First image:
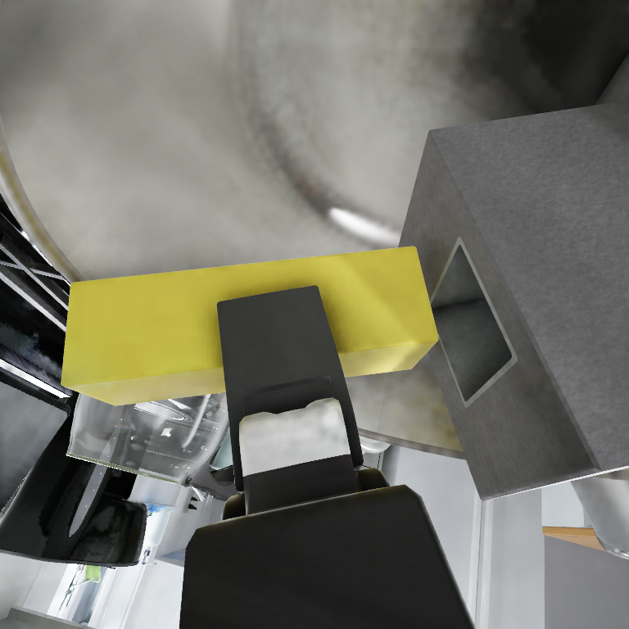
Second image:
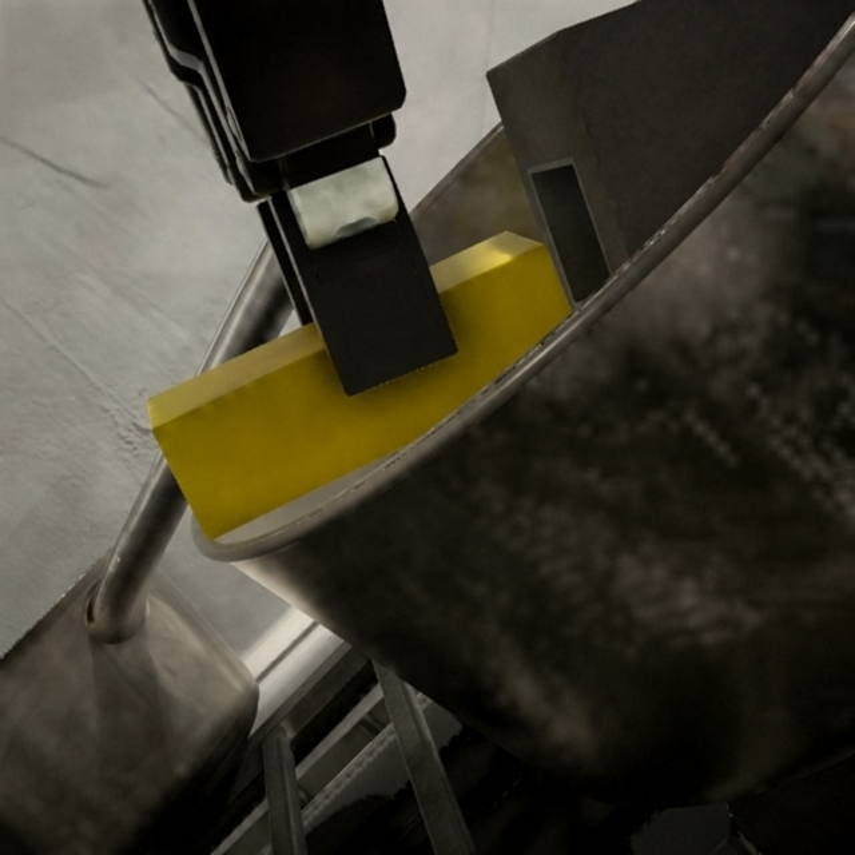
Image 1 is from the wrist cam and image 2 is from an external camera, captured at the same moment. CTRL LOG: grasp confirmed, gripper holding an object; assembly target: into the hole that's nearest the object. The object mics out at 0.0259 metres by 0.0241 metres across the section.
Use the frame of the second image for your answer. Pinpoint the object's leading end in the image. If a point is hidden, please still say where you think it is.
(547, 291)

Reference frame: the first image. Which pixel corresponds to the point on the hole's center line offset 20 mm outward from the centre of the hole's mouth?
(383, 343)

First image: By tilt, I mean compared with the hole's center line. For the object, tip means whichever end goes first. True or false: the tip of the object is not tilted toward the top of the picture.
True

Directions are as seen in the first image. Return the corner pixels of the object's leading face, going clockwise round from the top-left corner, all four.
(416, 244), (440, 340), (412, 369), (395, 290)

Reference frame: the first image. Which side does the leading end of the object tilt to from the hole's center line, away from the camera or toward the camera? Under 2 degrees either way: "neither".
neither

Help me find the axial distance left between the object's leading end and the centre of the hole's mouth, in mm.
9 mm

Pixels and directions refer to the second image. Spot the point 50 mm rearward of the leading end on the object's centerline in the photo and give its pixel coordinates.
(319, 400)

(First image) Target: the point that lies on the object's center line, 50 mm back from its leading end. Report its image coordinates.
(217, 334)

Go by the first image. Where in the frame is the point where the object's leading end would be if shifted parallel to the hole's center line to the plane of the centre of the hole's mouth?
(448, 305)

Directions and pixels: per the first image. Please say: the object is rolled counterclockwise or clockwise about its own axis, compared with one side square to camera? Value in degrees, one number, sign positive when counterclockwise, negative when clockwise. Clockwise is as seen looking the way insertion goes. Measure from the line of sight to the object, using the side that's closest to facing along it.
20

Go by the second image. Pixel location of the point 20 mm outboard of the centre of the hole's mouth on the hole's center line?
(481, 273)

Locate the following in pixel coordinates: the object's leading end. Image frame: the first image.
(414, 311)

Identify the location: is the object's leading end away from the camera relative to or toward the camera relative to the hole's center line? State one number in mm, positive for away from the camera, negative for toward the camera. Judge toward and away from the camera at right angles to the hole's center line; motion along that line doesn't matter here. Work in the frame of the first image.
5

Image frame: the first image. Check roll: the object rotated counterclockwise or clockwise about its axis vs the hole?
clockwise

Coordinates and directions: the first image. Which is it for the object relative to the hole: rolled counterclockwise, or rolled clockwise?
clockwise

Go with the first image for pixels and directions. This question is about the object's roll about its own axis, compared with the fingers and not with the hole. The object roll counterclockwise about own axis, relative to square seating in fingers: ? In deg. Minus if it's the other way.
-7

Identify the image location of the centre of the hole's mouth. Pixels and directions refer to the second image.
(573, 237)

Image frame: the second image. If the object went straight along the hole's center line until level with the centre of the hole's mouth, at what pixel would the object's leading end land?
(589, 275)

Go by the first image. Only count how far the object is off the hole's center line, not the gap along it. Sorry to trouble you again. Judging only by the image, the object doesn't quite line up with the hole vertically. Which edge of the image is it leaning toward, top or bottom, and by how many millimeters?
Top, 6 mm

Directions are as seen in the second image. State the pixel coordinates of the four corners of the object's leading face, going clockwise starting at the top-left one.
(506, 229), (546, 243), (590, 358), (548, 335)

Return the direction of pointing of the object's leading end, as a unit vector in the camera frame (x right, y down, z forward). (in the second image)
[0.89, -0.43, 0.11]

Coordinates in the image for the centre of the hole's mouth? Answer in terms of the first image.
(462, 327)

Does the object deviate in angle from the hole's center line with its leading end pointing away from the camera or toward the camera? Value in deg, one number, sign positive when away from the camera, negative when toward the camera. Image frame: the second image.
-1
